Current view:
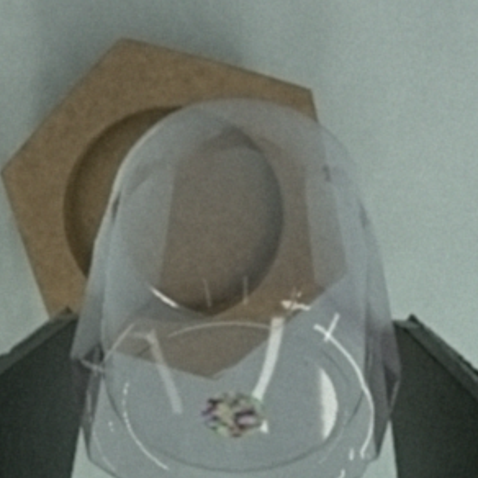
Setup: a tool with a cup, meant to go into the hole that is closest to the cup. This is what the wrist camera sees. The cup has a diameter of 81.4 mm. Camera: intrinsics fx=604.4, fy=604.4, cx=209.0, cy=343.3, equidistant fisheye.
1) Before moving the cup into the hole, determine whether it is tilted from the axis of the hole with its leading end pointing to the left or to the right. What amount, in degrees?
1.4° left
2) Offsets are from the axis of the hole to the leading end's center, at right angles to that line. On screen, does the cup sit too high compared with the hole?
Yes
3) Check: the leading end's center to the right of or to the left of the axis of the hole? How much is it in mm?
27.1 mm right
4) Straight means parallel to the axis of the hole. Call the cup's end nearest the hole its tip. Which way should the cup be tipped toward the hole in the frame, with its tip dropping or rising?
dropping
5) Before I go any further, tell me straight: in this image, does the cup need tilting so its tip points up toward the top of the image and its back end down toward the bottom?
No
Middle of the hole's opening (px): (170, 218)
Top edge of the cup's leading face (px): (240, 96)
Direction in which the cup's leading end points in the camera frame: [0.06, -0.61, 0.79]
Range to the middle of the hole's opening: 23.1 cm
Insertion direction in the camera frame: [0.08, -0.42, 0.90]
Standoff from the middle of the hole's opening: 34.6 mm
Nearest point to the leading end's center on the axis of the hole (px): (155, 242)
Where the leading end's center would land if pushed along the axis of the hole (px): (242, 199)
